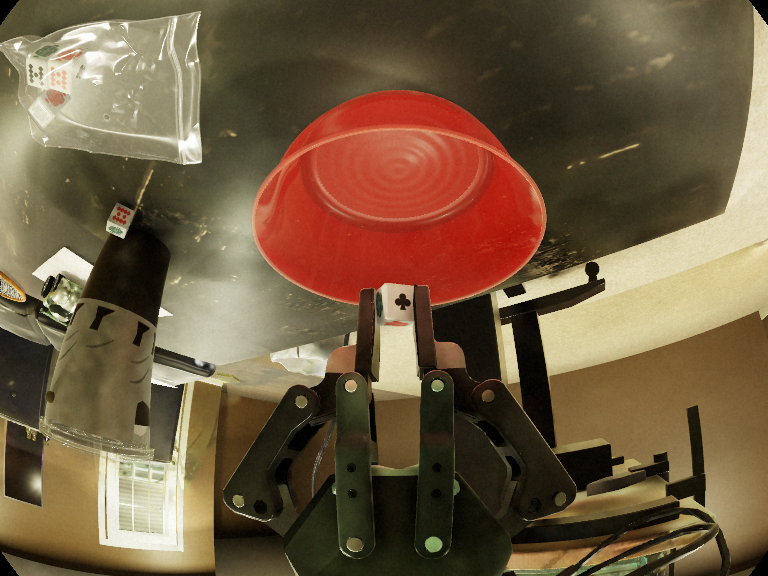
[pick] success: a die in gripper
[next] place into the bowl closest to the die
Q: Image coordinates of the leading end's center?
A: [395, 288]
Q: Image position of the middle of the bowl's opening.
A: [398, 250]
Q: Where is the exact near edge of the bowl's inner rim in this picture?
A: [397, 130]
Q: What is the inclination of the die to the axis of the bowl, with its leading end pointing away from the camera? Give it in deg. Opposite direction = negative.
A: -10
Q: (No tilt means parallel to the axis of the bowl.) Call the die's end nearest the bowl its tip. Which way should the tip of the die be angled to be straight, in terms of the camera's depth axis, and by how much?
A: Away from the camera, 10°
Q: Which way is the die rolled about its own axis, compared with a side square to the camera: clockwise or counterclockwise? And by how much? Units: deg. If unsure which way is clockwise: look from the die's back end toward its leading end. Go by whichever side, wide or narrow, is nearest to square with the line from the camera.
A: clockwise, 21°
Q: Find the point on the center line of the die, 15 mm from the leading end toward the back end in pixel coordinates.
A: [395, 321]
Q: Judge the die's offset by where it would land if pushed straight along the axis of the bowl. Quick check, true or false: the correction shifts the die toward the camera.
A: True
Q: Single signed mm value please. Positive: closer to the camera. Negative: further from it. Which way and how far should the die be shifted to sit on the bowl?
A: 20
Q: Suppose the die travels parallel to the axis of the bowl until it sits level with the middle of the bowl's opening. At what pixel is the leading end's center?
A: [395, 274]
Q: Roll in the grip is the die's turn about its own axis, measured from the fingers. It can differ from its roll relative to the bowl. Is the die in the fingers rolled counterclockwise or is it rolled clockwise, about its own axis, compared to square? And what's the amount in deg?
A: clockwise, 24°
